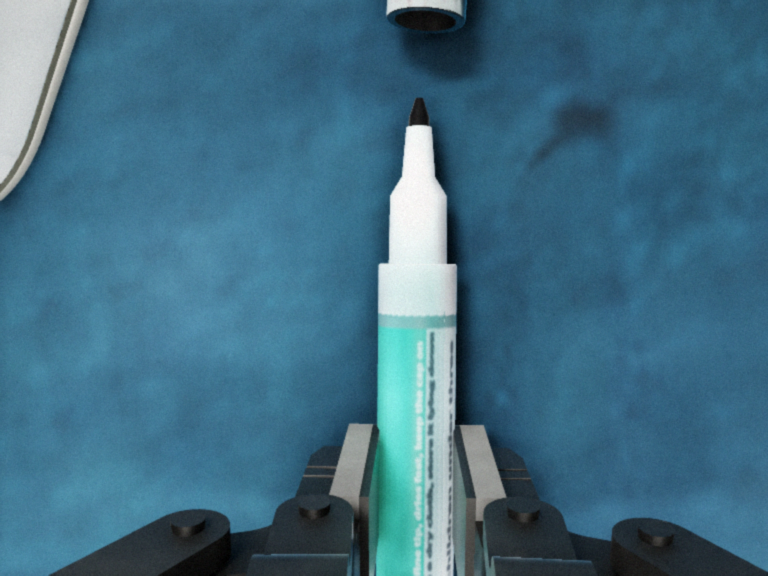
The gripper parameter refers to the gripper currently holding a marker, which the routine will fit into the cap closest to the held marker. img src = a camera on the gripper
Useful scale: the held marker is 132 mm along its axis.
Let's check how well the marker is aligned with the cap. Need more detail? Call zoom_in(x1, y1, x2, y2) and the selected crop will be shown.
zoom_in(250, 0, 570, 320)
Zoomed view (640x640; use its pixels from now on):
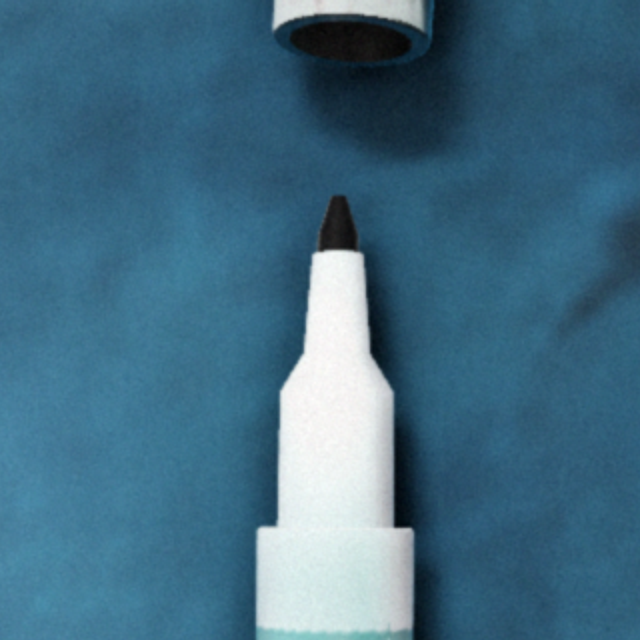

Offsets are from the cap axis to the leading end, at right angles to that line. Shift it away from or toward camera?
Toward

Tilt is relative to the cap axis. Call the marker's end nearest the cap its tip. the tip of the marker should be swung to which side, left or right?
right

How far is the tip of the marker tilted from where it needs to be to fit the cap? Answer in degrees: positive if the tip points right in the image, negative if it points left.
-4°

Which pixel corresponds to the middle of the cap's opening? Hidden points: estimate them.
[350, 42]

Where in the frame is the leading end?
[338, 196]

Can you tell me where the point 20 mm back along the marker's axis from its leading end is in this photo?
[336, 392]

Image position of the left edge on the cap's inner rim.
[289, 38]

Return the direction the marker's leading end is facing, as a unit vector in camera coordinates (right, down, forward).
[0.01, -1.00, -0.03]

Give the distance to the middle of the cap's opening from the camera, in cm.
15.6 cm

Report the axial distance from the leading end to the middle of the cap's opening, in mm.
15.0 mm

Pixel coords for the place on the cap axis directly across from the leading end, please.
[339, 192]

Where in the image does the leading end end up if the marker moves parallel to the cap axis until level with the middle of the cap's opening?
[349, 48]
